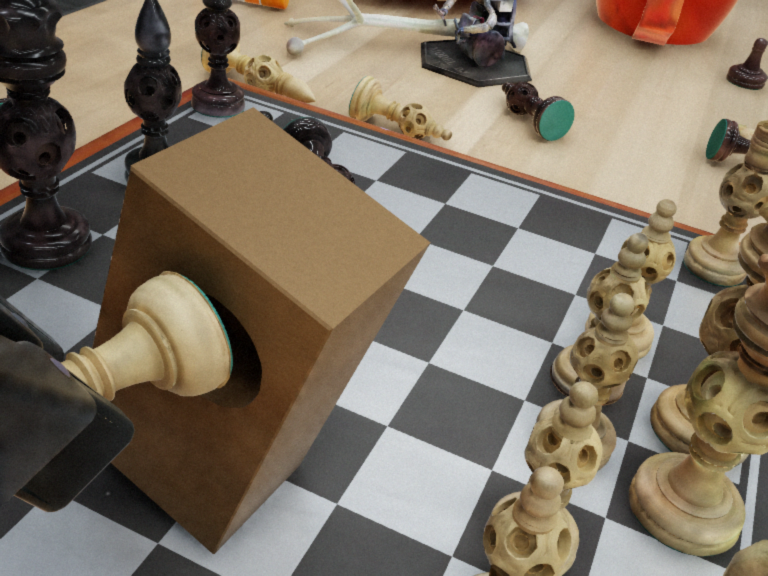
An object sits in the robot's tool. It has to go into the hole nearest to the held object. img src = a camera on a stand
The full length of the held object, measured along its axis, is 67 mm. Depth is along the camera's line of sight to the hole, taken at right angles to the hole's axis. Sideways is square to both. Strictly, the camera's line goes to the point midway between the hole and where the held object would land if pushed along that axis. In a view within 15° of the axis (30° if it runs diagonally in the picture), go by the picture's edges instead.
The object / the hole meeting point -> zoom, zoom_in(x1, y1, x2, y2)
zoom_in(90, 190, 380, 480)
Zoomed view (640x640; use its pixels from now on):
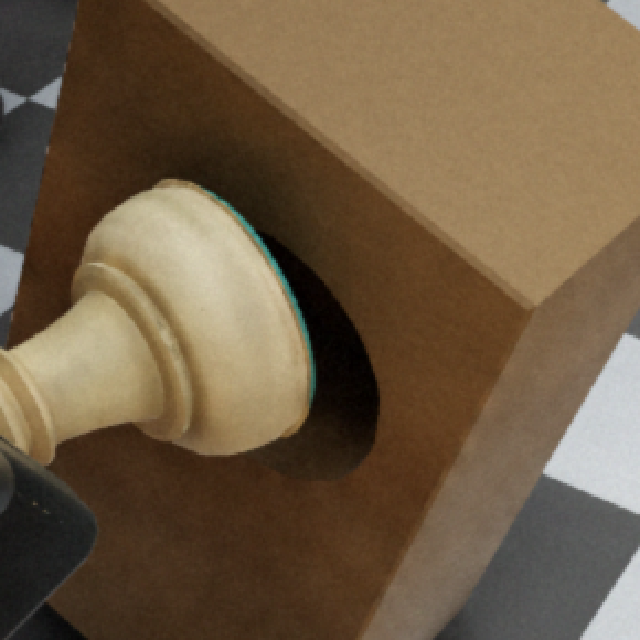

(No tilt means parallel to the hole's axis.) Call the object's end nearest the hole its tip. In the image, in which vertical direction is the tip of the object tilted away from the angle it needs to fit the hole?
Down

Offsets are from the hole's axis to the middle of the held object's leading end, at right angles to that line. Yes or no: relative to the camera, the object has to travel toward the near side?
No

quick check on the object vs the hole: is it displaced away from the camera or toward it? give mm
toward the camera, 7.0 mm

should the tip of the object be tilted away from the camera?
yes

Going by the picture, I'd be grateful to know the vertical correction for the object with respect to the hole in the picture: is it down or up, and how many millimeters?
Down, 5.4 mm
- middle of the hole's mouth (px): (258, 351)
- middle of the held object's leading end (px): (233, 305)
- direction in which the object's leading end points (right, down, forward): [0.69, -0.38, 0.61]
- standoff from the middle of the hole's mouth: 3.8 mm
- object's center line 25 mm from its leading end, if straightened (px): (51, 437)
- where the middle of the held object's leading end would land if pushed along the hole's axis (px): (257, 288)
